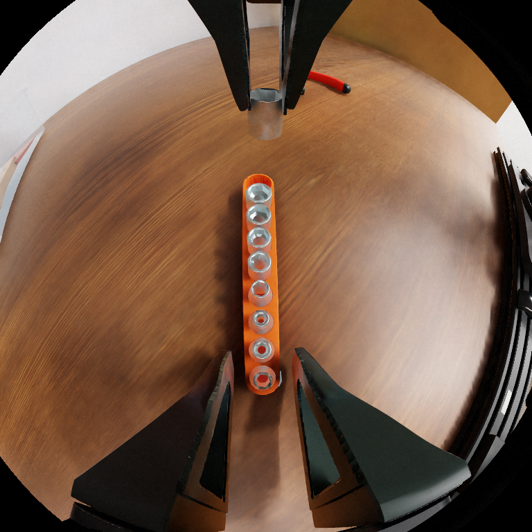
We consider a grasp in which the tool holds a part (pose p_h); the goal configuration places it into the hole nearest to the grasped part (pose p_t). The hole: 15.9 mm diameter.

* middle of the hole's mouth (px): [258, 183]
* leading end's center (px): [264, 131]
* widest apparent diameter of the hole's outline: 26 px
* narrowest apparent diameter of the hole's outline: 19 px
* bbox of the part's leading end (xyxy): [247, 123, 281, 141]
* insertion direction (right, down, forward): [-0.02, 0.38, 0.93]
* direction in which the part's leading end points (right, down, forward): [-0.03, 0.37, 0.93]
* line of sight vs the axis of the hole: 43 degrees
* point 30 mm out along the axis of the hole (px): [258, 144]
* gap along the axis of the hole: 39.8 mm
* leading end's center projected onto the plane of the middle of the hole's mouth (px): [263, 186]

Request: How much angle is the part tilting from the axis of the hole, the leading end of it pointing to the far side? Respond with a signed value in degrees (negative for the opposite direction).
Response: 0

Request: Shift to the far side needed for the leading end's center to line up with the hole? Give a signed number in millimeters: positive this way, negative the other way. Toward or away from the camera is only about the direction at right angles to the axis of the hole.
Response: 2.3

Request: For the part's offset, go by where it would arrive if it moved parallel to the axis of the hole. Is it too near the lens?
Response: Yes

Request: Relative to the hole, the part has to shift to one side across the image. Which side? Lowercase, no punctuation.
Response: left

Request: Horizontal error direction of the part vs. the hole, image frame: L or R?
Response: R
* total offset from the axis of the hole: 3.9 mm
